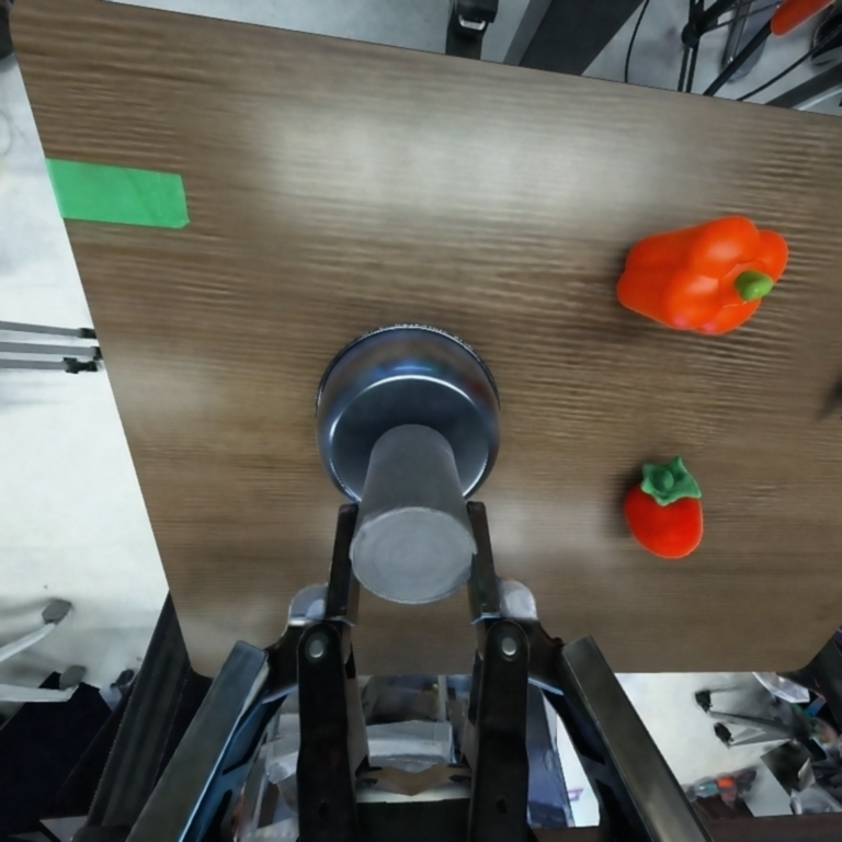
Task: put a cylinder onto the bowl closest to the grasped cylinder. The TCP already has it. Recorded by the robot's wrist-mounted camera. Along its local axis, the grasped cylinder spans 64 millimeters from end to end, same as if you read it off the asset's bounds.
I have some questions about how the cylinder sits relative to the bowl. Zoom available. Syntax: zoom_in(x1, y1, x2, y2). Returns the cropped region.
zoom_in(260, 270, 570, 580)
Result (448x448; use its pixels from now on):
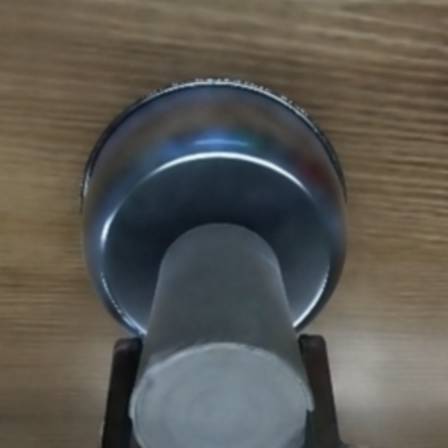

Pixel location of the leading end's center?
(220, 277)

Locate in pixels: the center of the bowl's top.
(218, 265)

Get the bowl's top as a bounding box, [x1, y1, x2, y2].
[97, 150, 334, 361]

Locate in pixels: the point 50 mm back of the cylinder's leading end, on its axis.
(221, 377)

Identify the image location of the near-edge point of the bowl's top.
(210, 150)

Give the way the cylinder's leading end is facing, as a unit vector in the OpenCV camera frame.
[-0.03, -0.39, 0.92]

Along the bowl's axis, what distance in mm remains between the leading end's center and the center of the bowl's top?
2.3 mm

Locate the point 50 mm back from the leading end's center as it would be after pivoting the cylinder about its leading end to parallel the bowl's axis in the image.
(226, 375)

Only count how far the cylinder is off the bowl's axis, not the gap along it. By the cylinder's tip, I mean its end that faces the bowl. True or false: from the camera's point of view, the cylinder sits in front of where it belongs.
False

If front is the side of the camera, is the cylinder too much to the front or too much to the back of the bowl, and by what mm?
Too much to the back, 3.5 mm.
